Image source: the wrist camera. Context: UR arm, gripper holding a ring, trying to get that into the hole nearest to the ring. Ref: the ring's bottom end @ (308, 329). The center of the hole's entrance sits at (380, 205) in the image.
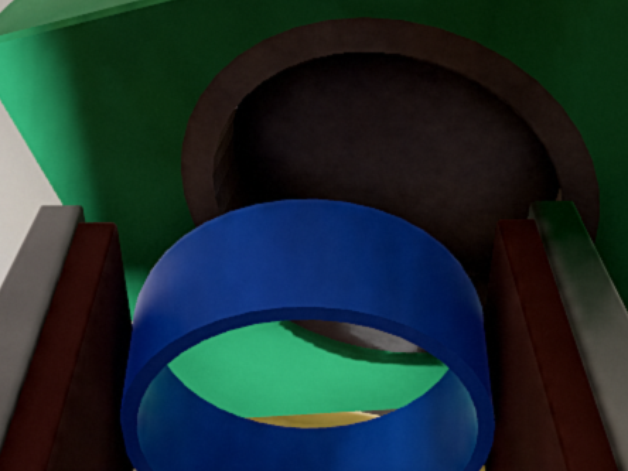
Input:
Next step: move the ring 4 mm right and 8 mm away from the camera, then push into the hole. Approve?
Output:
No. That move goes the wrong way. Swing the ring's back end 12° left, pivoting on its leading end. Move the ring 4 mm right and 8 mm toward the camera. Then slide it straight in.

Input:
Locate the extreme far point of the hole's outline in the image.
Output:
(346, 321)

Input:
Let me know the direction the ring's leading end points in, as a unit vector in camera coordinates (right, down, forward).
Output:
[0.01, -0.58, 0.81]

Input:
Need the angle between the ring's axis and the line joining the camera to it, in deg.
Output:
48°

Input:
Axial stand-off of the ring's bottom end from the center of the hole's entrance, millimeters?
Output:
12 mm

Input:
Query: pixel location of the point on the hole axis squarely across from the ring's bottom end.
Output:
(361, 284)

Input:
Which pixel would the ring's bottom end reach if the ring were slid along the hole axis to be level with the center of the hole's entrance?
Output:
(332, 250)

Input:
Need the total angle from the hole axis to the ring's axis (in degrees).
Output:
12°
